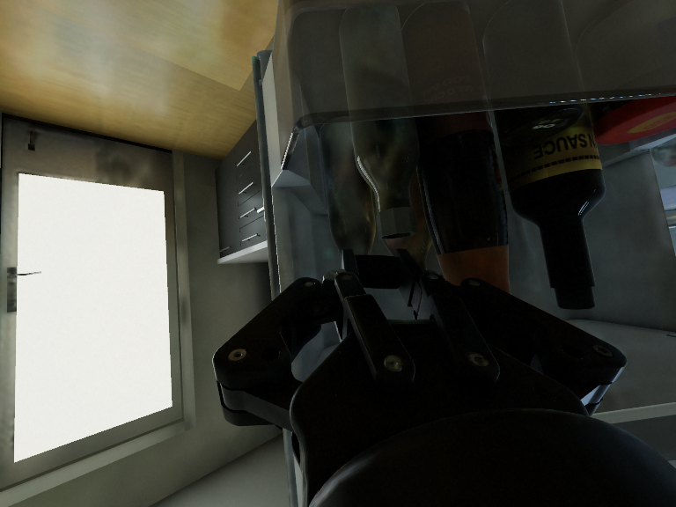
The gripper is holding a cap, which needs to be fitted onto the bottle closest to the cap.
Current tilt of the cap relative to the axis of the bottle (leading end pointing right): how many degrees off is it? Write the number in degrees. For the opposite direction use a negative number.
10
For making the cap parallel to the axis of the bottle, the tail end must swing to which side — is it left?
no
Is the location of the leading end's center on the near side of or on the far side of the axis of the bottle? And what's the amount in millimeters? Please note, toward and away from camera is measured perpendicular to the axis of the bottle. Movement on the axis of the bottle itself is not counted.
Hard to tell from this view: probably between 25.0 mm to the near side and 4.0 mm to the near side. A closer look or another angle would help.
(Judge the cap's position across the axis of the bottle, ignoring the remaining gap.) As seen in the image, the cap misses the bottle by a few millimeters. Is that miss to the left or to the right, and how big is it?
To the left, 15.3 mm
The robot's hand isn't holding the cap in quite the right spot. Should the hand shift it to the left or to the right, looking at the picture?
It should shift it to the right.
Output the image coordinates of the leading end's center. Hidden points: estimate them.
(376, 256)
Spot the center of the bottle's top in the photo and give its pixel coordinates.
(397, 236)
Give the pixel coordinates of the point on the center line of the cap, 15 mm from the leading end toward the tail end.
(375, 279)
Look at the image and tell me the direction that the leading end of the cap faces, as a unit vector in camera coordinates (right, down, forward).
[0.05, -1.00, 0.04]
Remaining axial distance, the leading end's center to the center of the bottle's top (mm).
12.1 mm
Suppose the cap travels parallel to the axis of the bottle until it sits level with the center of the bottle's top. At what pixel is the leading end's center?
(374, 237)
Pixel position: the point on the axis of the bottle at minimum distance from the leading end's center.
(400, 253)
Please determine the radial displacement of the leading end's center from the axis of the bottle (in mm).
17.6
